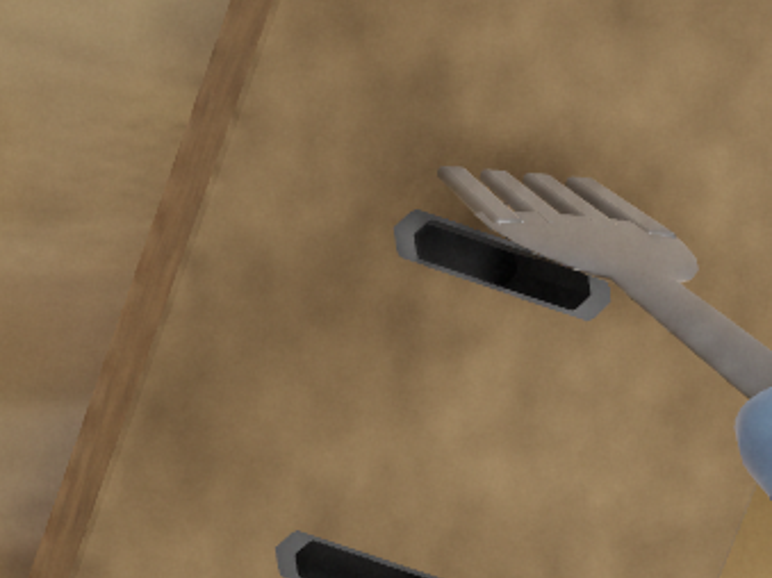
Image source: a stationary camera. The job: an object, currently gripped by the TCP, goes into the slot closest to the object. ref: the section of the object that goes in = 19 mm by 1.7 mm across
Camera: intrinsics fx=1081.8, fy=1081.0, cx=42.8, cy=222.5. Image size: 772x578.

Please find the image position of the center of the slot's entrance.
(502, 265)
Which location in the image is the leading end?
(513, 177)
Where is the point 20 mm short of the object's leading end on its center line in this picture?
(585, 235)
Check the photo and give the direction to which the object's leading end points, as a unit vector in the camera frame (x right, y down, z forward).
[0.06, -0.32, 0.95]
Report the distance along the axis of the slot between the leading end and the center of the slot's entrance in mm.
3 mm
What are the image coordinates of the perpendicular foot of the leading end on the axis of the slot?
(512, 268)
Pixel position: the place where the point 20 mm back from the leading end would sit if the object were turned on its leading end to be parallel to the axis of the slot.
(602, 185)
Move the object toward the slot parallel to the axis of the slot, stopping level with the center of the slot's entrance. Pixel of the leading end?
(503, 176)
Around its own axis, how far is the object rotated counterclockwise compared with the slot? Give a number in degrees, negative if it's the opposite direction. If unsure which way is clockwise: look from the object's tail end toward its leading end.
+14
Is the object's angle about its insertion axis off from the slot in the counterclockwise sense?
Yes.
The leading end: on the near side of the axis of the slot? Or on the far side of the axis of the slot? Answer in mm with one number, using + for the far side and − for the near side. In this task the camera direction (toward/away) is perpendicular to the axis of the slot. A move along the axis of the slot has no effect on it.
-2
